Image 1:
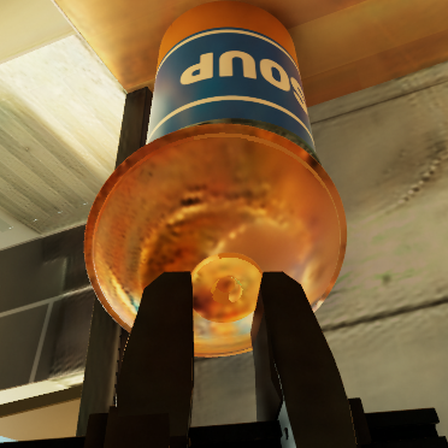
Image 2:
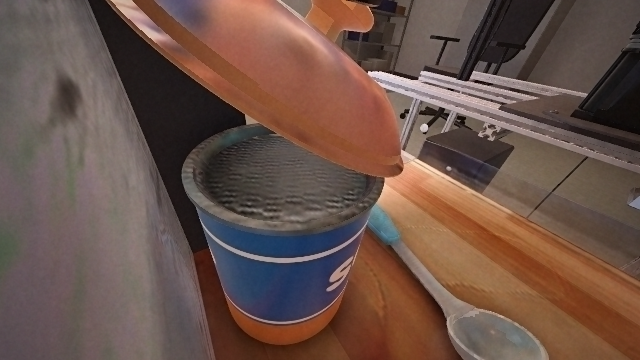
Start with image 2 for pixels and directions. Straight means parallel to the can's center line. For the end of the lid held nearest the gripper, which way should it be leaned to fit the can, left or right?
left
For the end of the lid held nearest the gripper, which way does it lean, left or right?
right
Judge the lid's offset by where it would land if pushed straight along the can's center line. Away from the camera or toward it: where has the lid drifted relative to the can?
Away from it
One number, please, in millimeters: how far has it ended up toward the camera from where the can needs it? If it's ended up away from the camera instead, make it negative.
-4.2 mm
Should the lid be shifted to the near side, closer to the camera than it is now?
Yes
